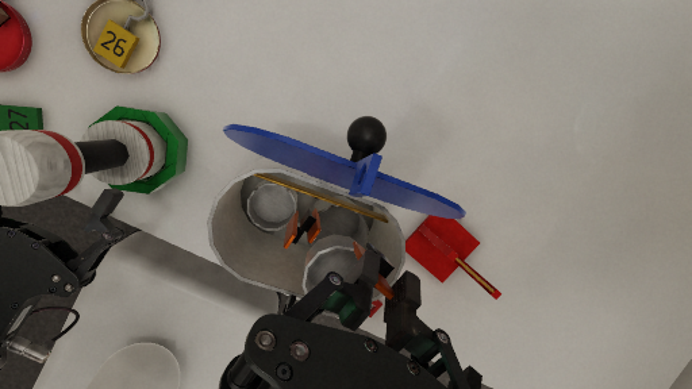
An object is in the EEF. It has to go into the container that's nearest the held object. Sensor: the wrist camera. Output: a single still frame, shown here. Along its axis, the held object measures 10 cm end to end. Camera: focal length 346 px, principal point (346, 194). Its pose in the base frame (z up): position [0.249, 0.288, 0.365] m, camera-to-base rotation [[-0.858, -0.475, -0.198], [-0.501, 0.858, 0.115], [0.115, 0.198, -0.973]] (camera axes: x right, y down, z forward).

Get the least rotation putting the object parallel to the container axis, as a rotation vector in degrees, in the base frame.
[-5, -5, 0]
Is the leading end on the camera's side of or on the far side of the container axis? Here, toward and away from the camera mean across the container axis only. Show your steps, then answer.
Leading end at (336, 266), container at (338, 234)
Gap along the axis ≈ 75.8 mm
Pushed straight in, it lands at (329, 234)
Its miss has a component of 3.0 px towards the camera
Scale that way ≈ 1.0 px/mm
Offset = 3.0 / 1.0 = 3.0 mm
So: Camera's side
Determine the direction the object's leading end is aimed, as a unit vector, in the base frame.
[-0.09, 0.09, -0.99]
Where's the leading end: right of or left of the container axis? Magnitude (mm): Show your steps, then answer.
Leading end at (336, 266), container at (338, 234)
Gap along the axis ≈ 75.8 mm
Pushed straight in, it lands at (329, 234)
Its miss has a component of 8.2 px left
Scale that way ≈ 1.05 px/mm
Offset = 8.2 / 1.05 = 7.8 mm
So: Left, 7.8 mm
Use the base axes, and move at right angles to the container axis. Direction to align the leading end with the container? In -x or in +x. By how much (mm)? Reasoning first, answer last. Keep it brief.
Move right ≈ 7.8 mm, along [-0.72, -0.69, 0.00]
Move away from the camera ≈ 3.0 mm, along [-0.69, 0.72, 0.00]
x: 7.8 × -0.72 + 3.0 × -0.69 = -7.7 mm
So: -x, 7.7 mm
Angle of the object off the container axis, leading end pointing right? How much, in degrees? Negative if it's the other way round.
0
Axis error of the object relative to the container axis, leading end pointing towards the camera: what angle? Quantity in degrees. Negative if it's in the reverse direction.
-7
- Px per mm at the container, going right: 1.1
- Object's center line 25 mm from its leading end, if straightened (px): (339, 281)
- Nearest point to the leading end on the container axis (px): (347, 266)
